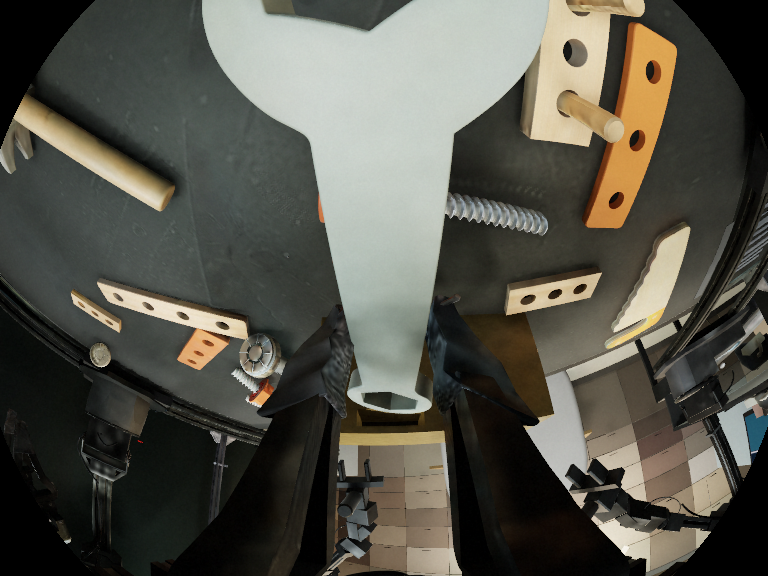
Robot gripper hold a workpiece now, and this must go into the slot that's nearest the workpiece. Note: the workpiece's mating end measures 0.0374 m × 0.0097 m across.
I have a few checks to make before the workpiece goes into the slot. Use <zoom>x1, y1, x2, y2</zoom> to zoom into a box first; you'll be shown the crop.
<zoom>250, 210, 550, 510</zoom>
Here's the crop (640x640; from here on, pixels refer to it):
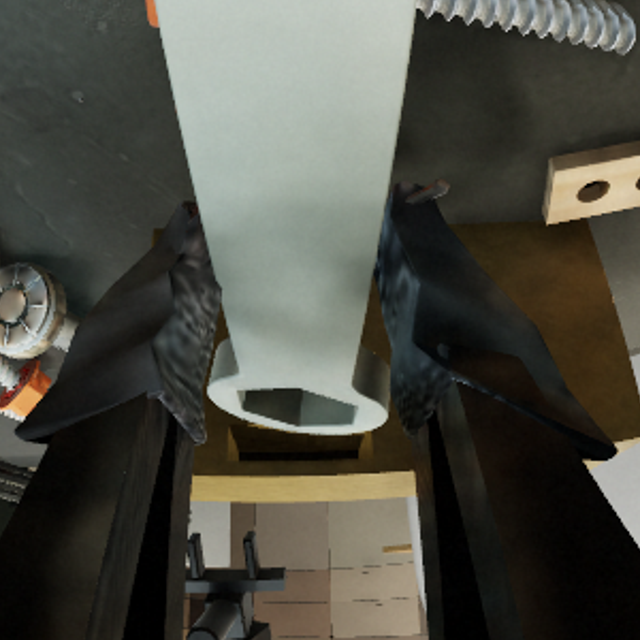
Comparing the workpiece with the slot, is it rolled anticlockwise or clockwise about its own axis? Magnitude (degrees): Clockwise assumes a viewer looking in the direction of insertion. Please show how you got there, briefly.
Across its leading end, its midline runs from [270, 409] to [331, 417]
Matched to the slot, that would run from [269, 413] to [332, 412]
So it's rolled about 10° clockwise
Final answer: 10° clockwise
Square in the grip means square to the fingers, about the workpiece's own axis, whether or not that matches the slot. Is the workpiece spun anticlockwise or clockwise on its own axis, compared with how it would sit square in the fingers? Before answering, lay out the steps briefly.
Across its leading end, its midline runs from [270, 409] to [331, 417]
Square in the fingers, that would run from [269, 413] to [332, 412]
So it's rolled about 8° clockwise
Final answer: Clockwise
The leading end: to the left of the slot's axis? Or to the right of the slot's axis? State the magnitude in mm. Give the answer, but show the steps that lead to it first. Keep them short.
Leading end at [301, 413], slot at [299, 442]
Gap along the axis ≈ 19.4 mm
Pushed straight in, it lands at [300, 433]
Its miss has a component of 0.3 px to the right
Scale that way ≈ 3.8 px/mm
Offset = 0.3 / 3.8 = 0.1 mm
Final answer: 0.1 mm right
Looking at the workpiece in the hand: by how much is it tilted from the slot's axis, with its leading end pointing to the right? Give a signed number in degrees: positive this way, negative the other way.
+1
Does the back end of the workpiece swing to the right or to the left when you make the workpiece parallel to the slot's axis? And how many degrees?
1° right
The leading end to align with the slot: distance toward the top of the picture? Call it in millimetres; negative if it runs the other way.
-2.4
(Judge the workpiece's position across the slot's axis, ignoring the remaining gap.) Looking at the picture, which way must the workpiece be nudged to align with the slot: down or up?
Down
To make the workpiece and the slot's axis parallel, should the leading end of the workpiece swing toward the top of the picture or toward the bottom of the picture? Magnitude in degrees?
0°
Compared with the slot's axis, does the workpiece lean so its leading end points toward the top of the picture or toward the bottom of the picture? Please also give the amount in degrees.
0°
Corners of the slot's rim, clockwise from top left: [228, 423], [370, 421], [373, 458], [227, 460]
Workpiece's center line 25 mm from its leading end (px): [299, 377]
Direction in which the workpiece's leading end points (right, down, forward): [0.03, 0.65, 0.76]
